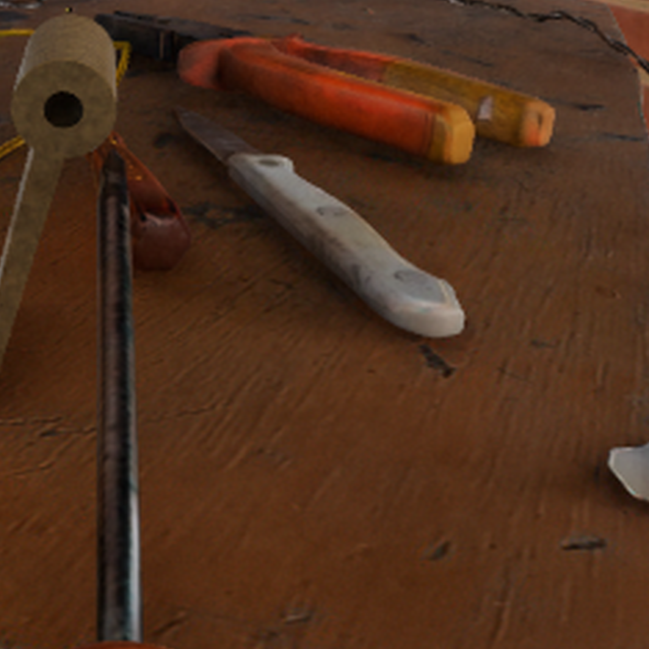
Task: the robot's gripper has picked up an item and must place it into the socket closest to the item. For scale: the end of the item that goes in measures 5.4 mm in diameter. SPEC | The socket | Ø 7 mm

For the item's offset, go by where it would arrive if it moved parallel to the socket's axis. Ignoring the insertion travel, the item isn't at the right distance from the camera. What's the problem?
It's too far from the camera.

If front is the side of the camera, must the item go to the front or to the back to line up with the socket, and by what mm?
To the front, 6.0 mm.

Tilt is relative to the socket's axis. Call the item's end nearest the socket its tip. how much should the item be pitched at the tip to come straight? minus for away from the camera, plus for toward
-13°

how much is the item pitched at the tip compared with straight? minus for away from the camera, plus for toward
+13°

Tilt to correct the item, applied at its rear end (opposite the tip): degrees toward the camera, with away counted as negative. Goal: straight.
13°

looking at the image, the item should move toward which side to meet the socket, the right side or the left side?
the left side
